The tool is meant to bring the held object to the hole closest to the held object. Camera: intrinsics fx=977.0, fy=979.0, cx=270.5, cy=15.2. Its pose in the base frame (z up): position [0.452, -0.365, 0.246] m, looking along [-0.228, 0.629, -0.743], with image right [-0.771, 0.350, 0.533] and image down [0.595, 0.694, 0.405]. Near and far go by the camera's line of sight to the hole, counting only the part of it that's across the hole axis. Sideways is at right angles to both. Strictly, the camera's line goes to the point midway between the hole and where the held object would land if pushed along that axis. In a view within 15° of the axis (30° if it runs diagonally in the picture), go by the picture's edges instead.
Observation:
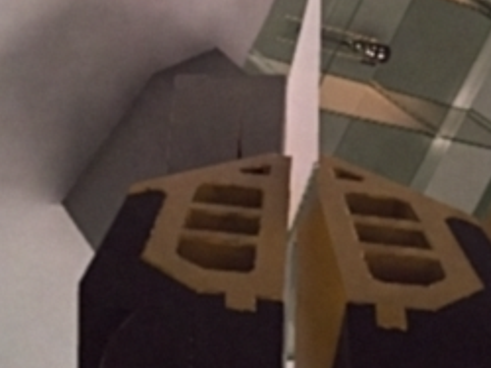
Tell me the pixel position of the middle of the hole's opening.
x=240, y=185
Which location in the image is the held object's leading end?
x=286, y=167
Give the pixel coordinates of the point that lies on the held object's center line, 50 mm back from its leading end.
x=312, y=78
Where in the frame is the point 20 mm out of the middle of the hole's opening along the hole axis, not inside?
x=227, y=156
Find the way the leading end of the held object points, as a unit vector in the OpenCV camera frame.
[-0.08, 0.45, 0.89]
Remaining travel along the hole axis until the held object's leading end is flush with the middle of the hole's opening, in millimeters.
30.4 mm
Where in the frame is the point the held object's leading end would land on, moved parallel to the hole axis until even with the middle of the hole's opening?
x=300, y=212
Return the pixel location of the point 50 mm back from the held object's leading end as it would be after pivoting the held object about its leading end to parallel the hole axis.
x=253, y=65
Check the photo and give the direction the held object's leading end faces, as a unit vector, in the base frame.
[0.13, 0.85, -0.52]
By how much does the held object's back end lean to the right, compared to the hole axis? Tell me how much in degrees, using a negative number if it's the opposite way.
10
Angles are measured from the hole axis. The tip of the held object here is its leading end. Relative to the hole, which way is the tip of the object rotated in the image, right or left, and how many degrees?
Left, 10 degrees
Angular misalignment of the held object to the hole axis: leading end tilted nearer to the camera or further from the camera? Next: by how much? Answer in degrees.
Further, 7°
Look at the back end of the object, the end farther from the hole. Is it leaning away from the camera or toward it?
Toward it
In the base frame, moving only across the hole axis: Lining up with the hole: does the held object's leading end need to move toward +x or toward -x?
+x
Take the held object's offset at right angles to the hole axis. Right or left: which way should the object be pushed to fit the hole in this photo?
It should be pushed to the left.
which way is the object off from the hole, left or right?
right
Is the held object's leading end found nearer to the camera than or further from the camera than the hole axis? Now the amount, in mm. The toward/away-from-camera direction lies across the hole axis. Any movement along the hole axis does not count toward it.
Nearer, 12.4 mm
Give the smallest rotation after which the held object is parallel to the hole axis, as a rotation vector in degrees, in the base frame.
[10, 3, 7]
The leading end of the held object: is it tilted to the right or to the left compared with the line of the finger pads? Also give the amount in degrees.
Left, 1°
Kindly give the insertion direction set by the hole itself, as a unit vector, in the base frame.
[0.00, 0.93, -0.37]
